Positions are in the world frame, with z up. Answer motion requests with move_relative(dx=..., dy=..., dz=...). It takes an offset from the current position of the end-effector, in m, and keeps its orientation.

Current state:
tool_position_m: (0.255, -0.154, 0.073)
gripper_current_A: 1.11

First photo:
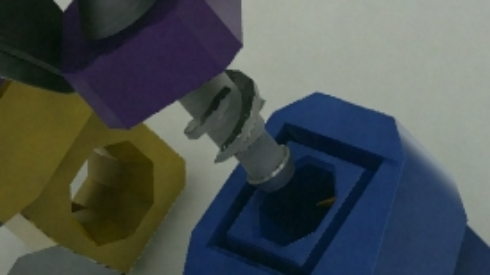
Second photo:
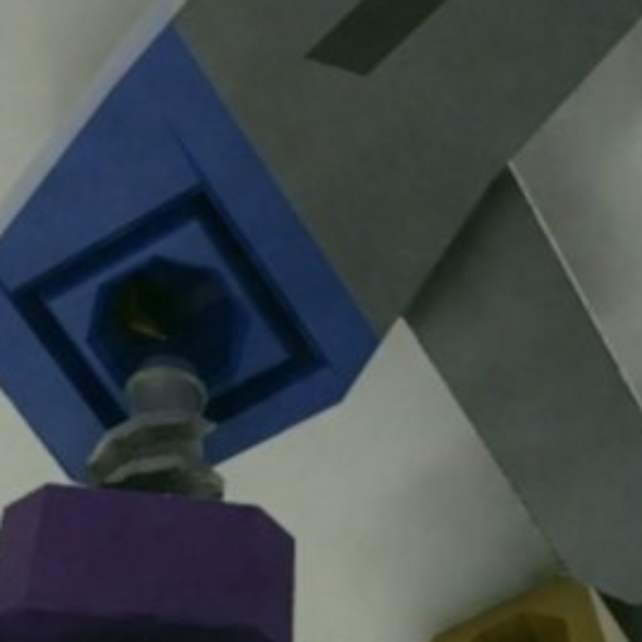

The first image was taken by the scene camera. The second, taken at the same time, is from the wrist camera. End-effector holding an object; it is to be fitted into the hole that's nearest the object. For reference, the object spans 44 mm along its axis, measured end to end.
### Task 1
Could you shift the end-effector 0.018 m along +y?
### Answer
move_relative(dx=0.000, dy=0.018, dz=0.000)

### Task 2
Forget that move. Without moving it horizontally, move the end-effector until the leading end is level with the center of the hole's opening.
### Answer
move_relative(dx=0.000, dy=0.000, dz=-0.001)

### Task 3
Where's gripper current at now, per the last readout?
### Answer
1.11 A
